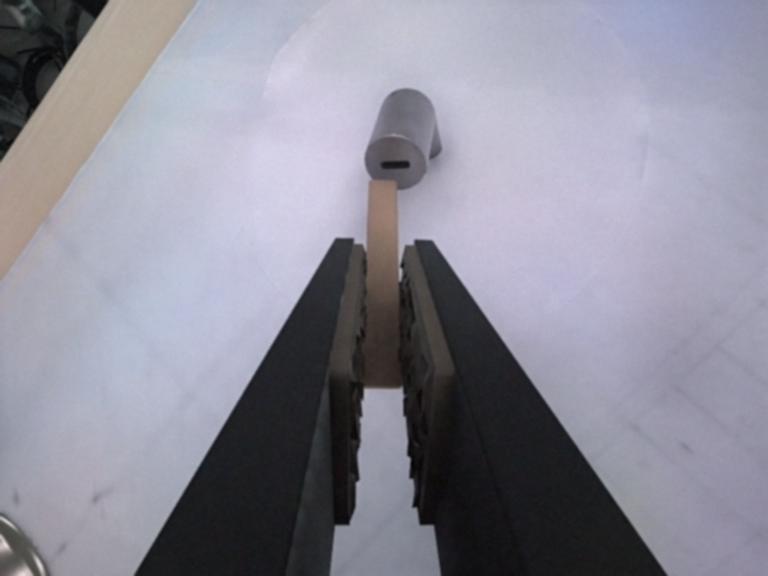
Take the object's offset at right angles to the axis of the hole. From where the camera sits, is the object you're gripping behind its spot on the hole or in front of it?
Behind

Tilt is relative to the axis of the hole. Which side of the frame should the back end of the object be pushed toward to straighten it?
Left

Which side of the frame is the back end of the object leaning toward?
Right

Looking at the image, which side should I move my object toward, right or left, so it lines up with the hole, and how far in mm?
Right, 2.3 mm

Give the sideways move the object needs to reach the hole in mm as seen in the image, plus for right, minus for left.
+2.3 mm

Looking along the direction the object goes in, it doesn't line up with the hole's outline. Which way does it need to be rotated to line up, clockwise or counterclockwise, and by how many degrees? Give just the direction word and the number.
counterclockwise 13

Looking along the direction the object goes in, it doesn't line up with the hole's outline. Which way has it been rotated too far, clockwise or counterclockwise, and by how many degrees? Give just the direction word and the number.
clockwise 13
